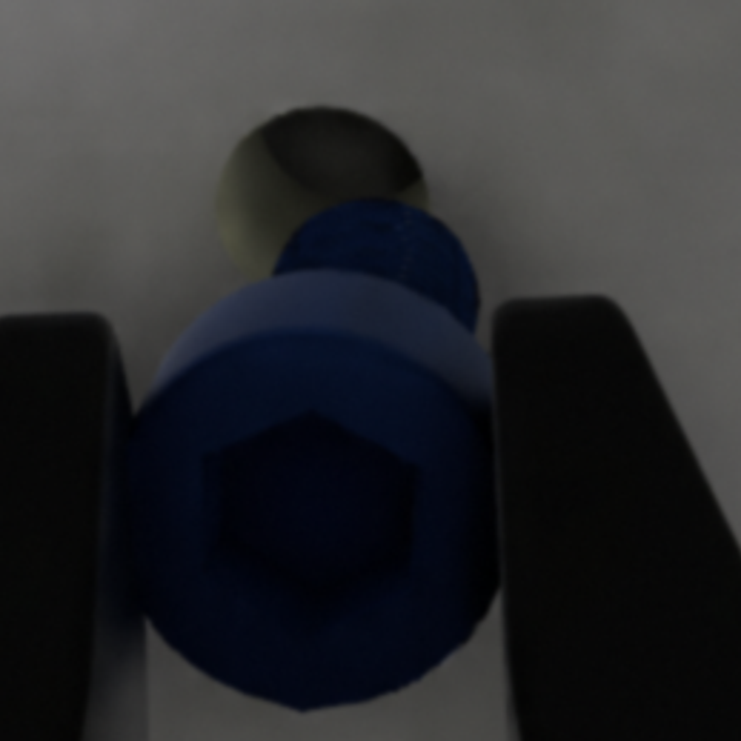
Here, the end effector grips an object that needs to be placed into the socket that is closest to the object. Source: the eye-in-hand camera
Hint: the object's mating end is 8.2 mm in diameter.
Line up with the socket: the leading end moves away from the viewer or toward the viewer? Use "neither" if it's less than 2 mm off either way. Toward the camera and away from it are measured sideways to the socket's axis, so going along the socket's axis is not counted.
neither
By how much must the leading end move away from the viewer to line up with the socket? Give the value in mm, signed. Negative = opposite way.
0.8
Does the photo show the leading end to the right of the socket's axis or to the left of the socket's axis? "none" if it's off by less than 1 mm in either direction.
Right
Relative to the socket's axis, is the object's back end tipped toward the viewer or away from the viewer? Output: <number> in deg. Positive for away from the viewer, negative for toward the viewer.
-6
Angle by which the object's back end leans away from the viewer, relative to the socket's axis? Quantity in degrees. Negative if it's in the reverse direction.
-6
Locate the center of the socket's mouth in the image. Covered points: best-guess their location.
[323, 210]
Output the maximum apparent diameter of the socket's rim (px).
213
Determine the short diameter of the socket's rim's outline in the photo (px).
197
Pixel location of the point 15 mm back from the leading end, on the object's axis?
[342, 405]
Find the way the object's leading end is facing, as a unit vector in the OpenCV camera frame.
[0.12, -0.24, 0.96]
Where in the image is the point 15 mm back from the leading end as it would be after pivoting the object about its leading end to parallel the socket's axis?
[338, 446]
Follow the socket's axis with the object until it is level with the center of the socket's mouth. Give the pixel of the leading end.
[395, 212]
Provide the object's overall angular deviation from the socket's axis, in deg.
6
